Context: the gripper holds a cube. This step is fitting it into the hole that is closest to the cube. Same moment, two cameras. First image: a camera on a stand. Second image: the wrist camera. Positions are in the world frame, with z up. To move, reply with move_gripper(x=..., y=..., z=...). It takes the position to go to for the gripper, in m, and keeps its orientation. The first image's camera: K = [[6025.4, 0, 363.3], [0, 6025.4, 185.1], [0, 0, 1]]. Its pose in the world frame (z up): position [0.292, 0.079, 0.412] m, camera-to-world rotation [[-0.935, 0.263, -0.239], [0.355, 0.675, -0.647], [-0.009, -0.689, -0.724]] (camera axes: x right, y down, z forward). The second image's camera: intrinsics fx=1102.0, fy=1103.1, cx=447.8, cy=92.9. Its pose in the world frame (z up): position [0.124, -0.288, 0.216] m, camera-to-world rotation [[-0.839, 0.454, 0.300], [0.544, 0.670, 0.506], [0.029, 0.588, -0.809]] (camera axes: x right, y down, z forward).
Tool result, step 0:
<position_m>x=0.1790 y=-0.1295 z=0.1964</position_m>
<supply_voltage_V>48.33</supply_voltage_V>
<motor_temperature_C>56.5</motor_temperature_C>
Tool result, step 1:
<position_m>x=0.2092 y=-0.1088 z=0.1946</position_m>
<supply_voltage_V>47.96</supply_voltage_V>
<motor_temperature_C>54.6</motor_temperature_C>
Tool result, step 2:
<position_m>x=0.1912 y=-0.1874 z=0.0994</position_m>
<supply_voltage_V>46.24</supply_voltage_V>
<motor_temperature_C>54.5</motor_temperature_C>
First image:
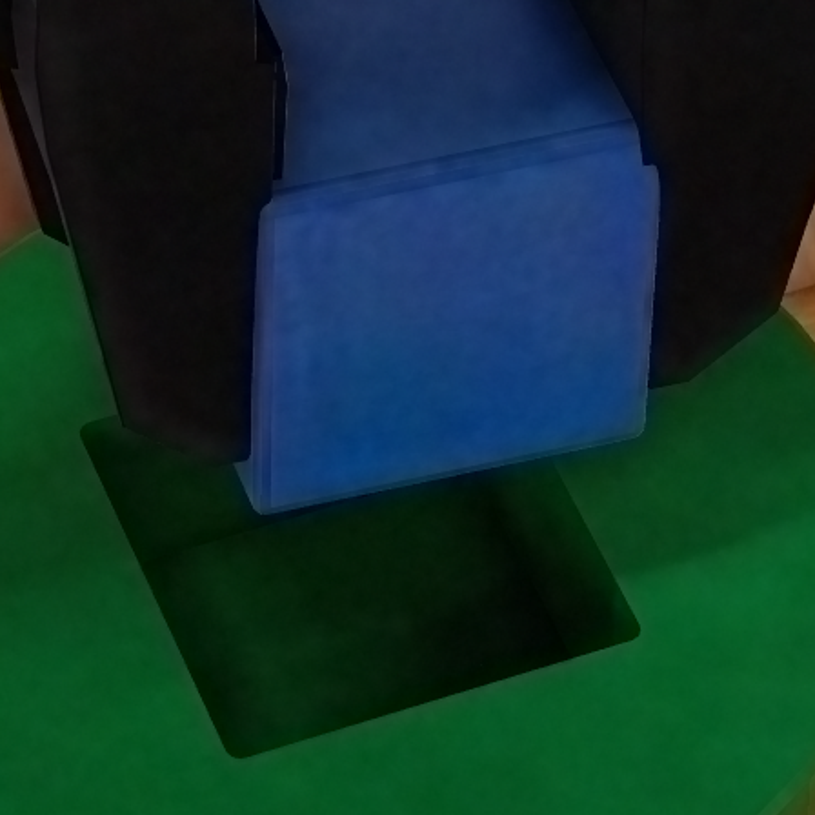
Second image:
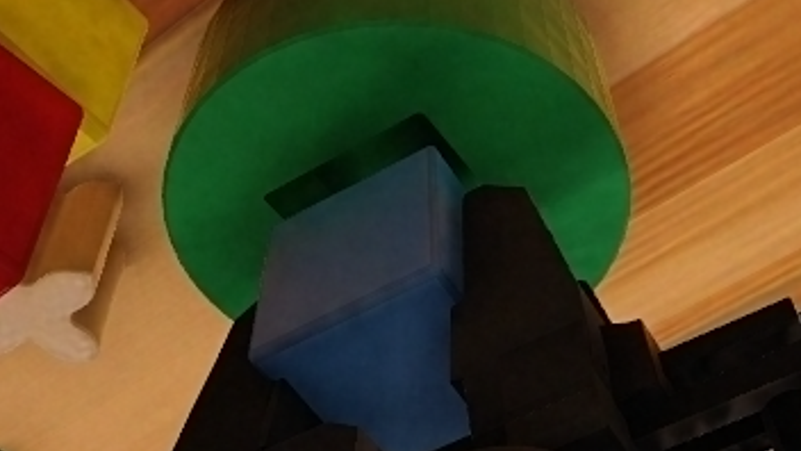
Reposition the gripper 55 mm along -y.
move_gripper(x=0.1912, y=-0.2424, z=0.0994)
